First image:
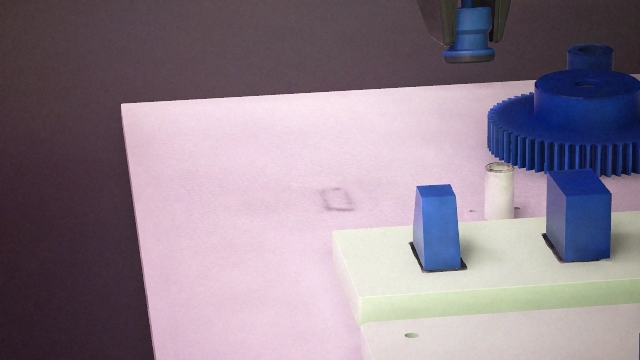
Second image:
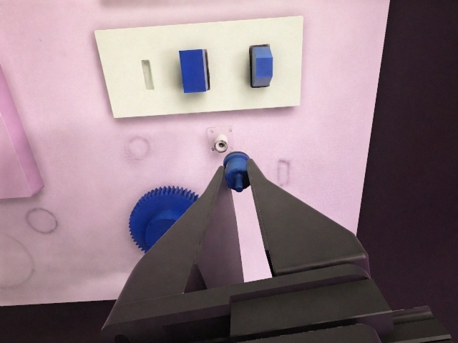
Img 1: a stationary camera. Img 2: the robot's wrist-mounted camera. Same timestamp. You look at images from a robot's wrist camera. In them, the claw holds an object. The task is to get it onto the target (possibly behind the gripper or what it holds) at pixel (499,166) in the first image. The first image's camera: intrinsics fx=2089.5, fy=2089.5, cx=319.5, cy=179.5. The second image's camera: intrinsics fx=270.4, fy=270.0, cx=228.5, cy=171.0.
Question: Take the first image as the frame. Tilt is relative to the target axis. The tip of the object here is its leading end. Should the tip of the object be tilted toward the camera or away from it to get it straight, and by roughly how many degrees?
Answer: Away from the camera, 13°
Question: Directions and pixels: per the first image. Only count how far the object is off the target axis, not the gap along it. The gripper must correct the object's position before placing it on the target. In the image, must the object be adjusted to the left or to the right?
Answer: To the right
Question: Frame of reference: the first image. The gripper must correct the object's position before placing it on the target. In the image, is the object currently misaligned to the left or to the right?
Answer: To the left
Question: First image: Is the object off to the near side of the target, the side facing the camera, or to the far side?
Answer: near
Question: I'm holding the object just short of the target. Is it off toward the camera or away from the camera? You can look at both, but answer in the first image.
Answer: It's off toward the camera.
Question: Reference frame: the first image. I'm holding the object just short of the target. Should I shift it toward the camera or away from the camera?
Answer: I should shift it away from the camera.
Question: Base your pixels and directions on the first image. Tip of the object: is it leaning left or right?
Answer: Right.
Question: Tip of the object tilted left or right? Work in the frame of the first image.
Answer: Right
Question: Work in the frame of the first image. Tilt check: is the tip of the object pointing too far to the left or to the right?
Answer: right
